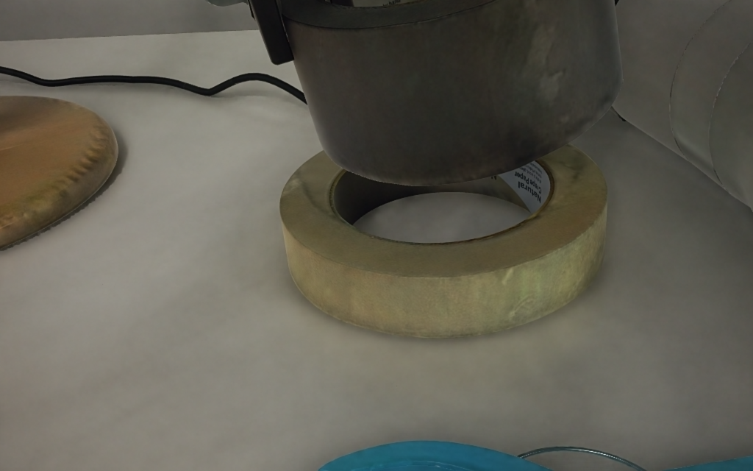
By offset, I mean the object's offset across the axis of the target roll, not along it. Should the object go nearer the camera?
No
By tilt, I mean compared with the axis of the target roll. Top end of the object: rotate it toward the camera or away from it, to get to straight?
Away
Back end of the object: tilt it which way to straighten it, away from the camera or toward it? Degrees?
Away from the camera, 4°
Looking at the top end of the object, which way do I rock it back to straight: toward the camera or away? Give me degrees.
Away from the camera, 4°
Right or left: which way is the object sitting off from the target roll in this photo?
right
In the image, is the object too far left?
No
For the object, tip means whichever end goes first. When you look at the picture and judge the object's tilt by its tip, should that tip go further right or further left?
The tip should go further left.
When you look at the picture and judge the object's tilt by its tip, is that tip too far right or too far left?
The tip is too far right.
